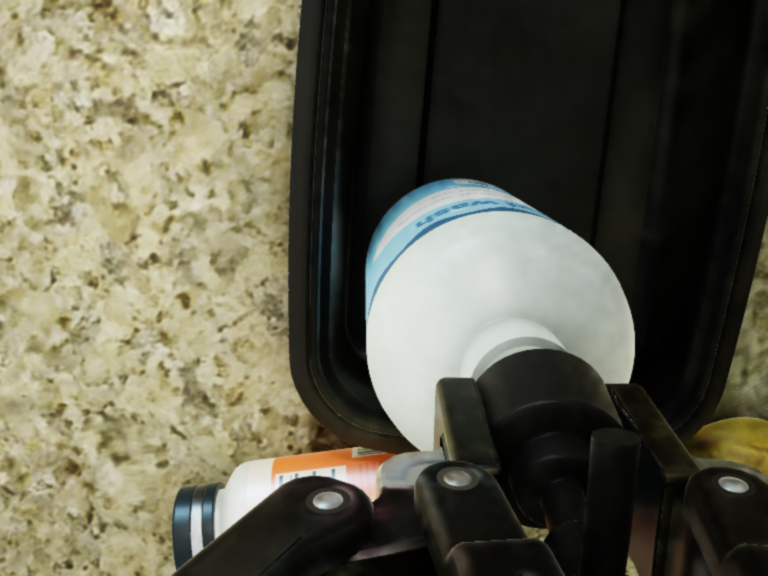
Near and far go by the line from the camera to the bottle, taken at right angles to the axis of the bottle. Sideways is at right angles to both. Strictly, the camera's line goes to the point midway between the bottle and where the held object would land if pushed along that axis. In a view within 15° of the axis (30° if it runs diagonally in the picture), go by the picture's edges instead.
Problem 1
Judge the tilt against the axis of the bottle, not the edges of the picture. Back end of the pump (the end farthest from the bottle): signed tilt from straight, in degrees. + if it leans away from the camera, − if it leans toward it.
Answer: 11°
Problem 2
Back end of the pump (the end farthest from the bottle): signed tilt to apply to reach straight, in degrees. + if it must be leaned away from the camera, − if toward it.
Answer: -11°
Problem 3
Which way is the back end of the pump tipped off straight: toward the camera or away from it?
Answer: The back end is tipped away from the camera.
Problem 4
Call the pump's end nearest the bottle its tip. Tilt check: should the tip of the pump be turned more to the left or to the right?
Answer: left
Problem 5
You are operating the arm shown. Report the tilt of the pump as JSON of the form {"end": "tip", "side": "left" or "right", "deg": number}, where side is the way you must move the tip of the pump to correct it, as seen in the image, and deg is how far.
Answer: {"end": "tip", "side": "left", "deg": 8}
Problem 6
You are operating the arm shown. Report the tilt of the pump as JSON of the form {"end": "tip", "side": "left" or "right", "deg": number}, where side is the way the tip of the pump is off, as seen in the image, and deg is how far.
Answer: {"end": "tip", "side": "right", "deg": 8}
